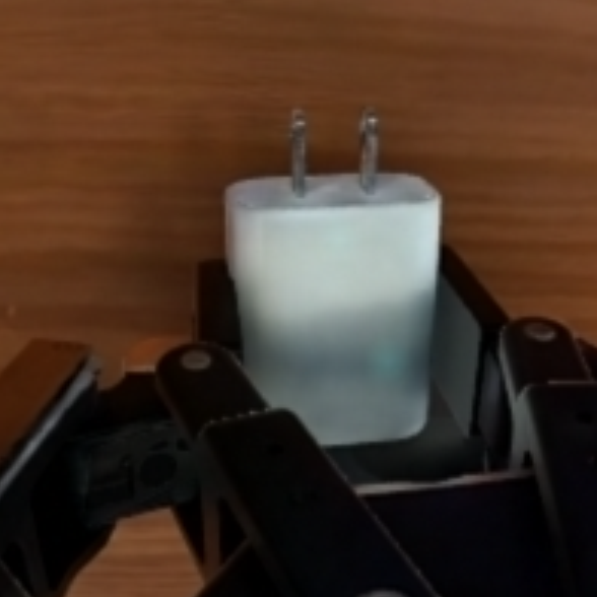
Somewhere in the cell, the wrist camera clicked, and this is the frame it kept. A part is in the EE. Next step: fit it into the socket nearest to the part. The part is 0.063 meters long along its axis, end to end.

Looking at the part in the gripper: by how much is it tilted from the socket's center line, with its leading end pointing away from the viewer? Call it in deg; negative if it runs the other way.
-2
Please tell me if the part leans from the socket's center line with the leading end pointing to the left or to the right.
Right
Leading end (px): (329, 416)
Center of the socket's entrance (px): (443, 448)
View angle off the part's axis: 60°
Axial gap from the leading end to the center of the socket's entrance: 4.4 mm
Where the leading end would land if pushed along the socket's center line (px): (326, 433)
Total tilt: 9°
